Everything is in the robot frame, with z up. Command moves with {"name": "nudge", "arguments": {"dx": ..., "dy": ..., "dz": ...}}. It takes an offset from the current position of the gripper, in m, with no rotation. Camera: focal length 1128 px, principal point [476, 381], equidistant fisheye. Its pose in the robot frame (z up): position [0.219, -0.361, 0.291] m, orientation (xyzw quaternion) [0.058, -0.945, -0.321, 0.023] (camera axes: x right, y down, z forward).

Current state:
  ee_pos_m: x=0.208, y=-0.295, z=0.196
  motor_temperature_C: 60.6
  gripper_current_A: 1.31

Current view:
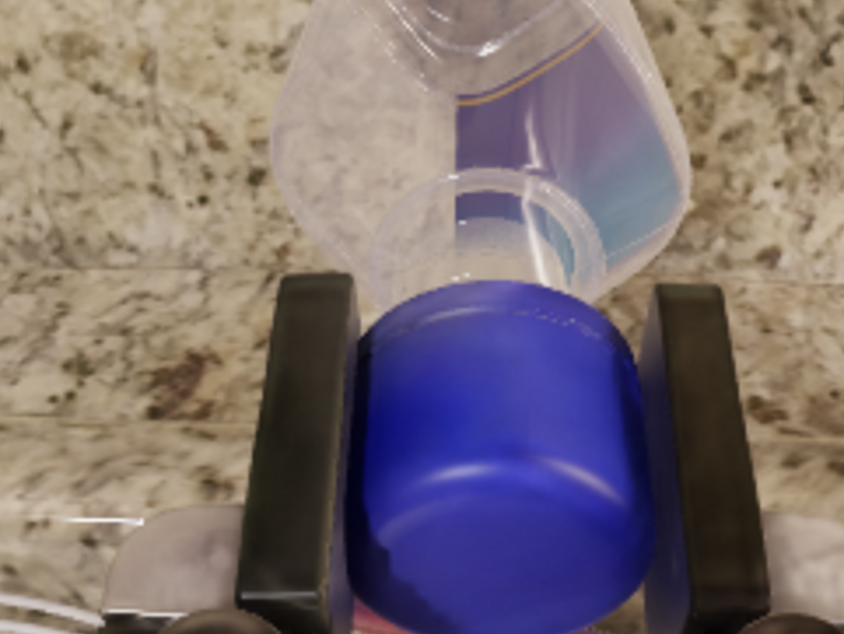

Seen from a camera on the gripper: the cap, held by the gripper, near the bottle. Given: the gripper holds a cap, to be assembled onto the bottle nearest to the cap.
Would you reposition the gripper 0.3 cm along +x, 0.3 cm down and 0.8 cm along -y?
{"name": "nudge", "arguments": {"dx": 0.003, "dy": -0.008, "dz": -0.003}}
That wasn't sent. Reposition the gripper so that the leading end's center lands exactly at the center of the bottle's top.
{"name": "nudge", "arguments": {"dx": -0.002, "dy": 0.011, "dz": -0.022}}
